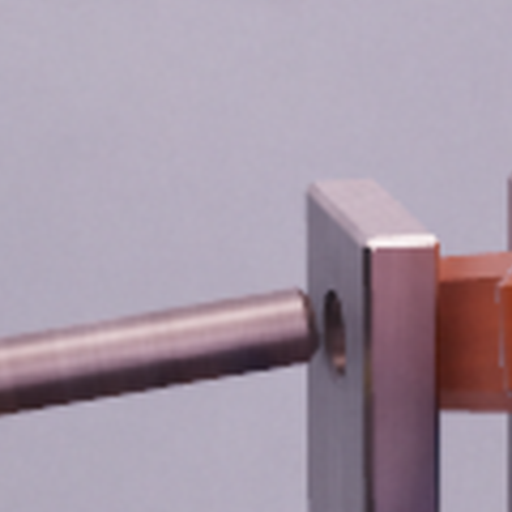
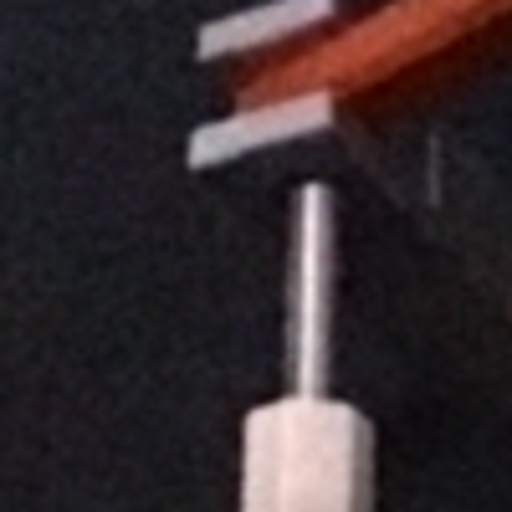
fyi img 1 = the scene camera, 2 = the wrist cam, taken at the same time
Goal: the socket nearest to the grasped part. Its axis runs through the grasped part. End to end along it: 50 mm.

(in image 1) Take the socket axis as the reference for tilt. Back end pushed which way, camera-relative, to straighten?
Toward the camera.
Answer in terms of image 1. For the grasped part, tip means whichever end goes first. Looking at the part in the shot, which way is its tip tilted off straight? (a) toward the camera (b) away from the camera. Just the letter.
a
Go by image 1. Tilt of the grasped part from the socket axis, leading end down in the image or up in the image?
up
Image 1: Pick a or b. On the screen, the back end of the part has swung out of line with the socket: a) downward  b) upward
a
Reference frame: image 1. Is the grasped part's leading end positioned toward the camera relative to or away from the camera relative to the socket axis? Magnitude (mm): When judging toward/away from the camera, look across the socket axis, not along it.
toward, 5 mm
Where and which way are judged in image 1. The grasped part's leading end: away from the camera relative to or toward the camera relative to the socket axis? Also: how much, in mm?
toward, 5 mm
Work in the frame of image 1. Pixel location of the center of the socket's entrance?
x=336, y=336
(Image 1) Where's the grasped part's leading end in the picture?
x=313, y=322
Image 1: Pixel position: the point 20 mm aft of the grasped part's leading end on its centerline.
x=57, y=366
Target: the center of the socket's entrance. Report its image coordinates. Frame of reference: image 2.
x=297, y=187
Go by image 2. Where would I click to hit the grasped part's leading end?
x=316, y=189
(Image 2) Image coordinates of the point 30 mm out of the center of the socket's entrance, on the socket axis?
x=288, y=412
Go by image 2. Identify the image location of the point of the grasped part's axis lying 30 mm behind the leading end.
x=310, y=434
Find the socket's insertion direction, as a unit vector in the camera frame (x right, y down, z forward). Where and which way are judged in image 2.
[0.03, -0.80, 0.60]
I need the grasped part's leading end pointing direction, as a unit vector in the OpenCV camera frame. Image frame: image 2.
[0.03, -0.87, 0.49]
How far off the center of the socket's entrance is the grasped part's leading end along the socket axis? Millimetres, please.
3 mm
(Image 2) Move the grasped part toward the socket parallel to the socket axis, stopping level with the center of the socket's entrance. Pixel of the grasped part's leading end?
x=317, y=170
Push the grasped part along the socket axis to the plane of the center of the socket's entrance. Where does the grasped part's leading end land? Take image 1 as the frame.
x=348, y=320
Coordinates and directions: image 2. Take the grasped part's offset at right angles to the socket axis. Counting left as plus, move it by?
2 mm
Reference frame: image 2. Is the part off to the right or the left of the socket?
It's off to the right.
